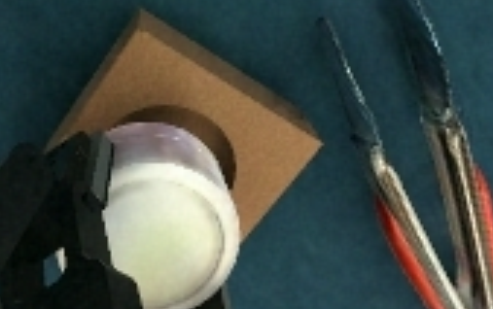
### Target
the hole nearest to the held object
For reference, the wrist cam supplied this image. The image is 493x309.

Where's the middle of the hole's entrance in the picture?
[164, 171]
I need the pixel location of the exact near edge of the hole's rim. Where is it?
[163, 105]
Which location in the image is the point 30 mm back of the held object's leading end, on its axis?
[149, 244]
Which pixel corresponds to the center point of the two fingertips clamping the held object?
[141, 222]
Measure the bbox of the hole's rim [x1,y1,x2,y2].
[91, 105, 235, 232]
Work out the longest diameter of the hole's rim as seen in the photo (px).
144 px
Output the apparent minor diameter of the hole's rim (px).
127 px
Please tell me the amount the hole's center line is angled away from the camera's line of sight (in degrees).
31.8°
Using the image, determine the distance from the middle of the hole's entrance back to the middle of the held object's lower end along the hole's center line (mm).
20.0 mm
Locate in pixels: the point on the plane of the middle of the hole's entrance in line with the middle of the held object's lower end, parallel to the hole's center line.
[145, 165]
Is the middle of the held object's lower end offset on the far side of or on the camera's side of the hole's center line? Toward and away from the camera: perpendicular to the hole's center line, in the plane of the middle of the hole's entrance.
camera's side
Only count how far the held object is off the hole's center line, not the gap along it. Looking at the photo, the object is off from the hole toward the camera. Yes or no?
Yes
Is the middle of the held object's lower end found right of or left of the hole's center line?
left
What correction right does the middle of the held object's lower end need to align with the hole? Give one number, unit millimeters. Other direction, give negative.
7.9
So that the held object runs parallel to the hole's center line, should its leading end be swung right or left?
right
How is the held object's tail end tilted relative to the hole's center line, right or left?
right
